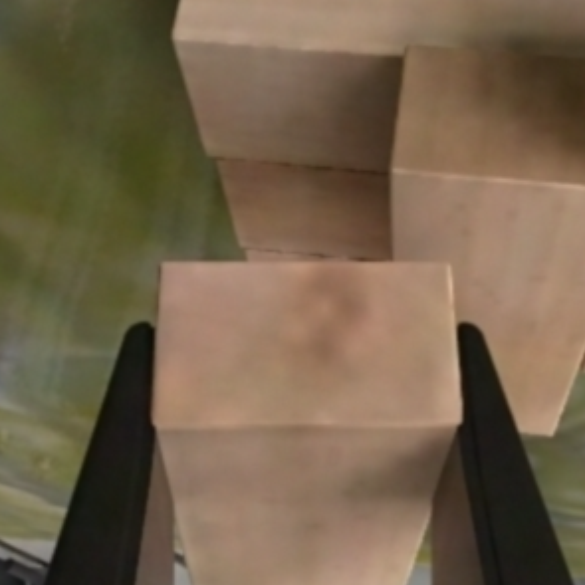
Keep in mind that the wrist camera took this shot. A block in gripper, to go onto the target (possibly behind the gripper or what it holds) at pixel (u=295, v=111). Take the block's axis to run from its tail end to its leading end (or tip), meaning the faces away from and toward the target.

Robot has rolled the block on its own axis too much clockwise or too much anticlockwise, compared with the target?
clockwise
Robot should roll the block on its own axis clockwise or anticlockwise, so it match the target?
anticlockwise
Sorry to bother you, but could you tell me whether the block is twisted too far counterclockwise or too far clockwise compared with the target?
Clockwise
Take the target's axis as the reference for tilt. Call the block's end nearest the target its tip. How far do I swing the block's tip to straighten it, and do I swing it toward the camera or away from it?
5.3°, toward the camera
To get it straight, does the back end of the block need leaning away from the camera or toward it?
Away from the camera
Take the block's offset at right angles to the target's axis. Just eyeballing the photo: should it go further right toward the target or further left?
It should go further left.
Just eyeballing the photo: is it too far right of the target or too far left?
It's too far right.
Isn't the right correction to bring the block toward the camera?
Yes
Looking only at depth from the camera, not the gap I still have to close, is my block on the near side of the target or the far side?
It's on the far side.
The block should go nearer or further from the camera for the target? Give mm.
Nearer, 12.0 mm.
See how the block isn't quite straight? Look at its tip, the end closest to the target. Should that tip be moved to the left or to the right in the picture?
Right
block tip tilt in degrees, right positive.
-8.4
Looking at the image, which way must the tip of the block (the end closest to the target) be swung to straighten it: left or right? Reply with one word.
right
